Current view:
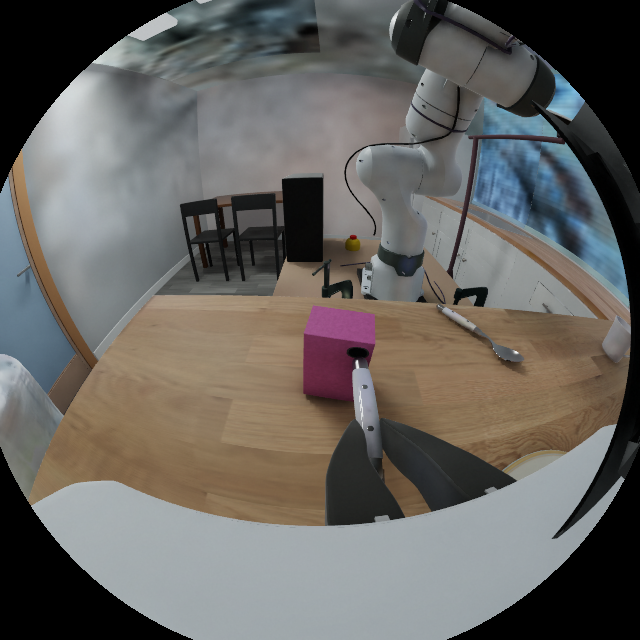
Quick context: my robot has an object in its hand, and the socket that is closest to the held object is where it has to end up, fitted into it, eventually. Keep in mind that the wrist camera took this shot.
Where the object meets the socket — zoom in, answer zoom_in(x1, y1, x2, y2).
zoom_in(330, 330, 430, 430)
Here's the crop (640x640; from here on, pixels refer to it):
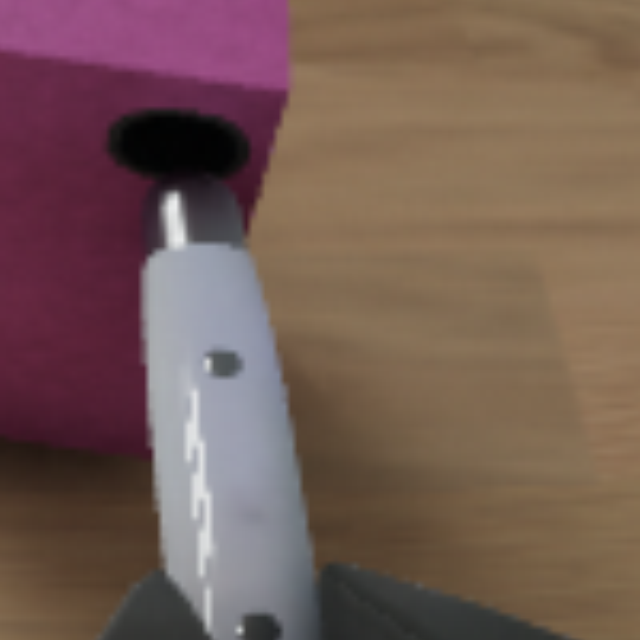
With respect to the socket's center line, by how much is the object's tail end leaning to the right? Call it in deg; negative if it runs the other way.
9
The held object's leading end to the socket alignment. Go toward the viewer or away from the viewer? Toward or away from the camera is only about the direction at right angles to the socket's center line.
Toward
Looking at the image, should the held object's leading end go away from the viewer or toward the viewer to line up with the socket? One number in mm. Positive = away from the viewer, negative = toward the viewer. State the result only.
-4.7
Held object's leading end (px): [184, 177]
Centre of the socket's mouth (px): [178, 146]
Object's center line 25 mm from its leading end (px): [207, 332]
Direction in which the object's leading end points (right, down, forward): [0.01, -0.59, 0.81]
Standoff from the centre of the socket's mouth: 0.7 mm
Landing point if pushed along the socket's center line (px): [184, 173]
